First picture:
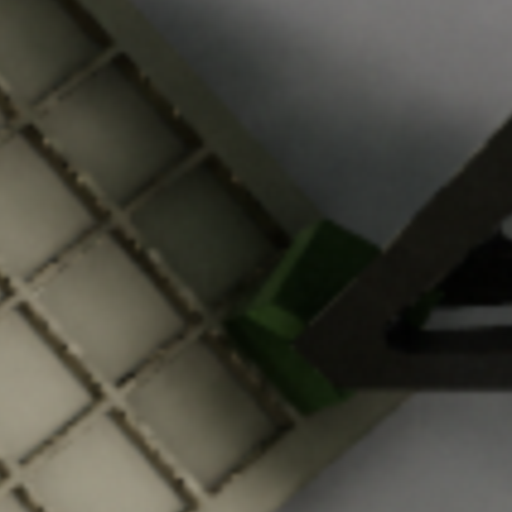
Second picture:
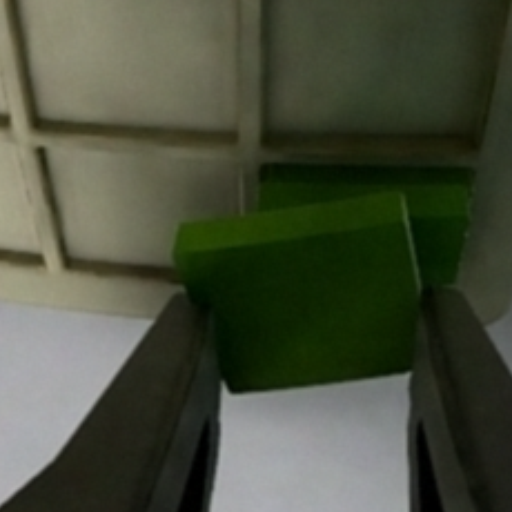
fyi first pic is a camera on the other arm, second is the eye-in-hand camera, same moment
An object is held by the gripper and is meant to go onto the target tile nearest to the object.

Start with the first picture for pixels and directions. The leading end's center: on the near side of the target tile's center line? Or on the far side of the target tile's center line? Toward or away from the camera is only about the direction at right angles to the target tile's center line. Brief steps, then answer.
The first picture: leading end at x=332, y=306, target tile at x=343, y=321
The second picture: leading end at x=310, y=286, target tile at x=357, y=280
Let g be the gap along the axis, d the offset away from the first picture's camera, and s the offset downward in the first picture
s ≈ -3.5 mm
In the first picture it looks -0.4 mm out along the axis: 0.79 g + 0.61 d = -0.4
In the second picture it looks -5.5 mm across the axis (right is positive): 0.92 d - 0.39 s = -5.5
Solving: g = 5.3 mm, d = -7.5 mm
Final answer: Near side
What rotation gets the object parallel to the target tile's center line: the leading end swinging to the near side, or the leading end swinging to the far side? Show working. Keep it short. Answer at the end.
If it were straight, the object would be seen about 52° from end-on
It's seen about 51° from end-on
Its rear end leans 52 - 51 = 1° to the near side, so its leading end points to the far side
Final answer: Near side
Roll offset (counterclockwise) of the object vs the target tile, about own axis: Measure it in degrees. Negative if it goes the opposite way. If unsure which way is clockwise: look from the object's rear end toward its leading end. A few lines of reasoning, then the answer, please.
Across its leading end, its midline runs from x=272, y=272 to x=394, y=341
Matched to the target tile, that would run from x=280, y=263 to x=386, y=350
So it's rolled about 13° counterclockwise
Final answer: 13
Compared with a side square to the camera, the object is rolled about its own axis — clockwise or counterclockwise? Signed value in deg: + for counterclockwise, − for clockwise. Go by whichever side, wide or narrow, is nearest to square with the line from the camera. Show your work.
Across its leading end, its midline runs from x=272, y=272 to x=394, y=341
Square to the camera, that would run from x=289, y=258 to x=377, y=356
So it's rolled about 25° counterclockwise
Final answer: 25
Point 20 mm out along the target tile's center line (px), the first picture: x=458, y=284
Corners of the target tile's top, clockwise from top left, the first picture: x=258, y=308, x=341, y=240, x=427, y=334, x=345, y=403
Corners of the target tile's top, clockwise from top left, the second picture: x=253, y=212, x=472, y=215, x=444, y=334, x=257, y=331
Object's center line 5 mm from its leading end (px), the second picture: x=309, y=316
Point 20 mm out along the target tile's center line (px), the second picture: x=358, y=418
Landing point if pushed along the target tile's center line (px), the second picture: x=311, y=252
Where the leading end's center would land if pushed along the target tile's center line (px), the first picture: x=304, y=316
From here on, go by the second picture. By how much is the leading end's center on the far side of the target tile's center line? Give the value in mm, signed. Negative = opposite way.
-5.9
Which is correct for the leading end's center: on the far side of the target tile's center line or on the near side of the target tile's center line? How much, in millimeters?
Near side, 5.9 mm
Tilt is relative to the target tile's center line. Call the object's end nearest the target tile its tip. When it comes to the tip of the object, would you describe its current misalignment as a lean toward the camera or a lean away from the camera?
Away
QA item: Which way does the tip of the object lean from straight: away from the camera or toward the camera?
The tip leans 9° away from the camera.
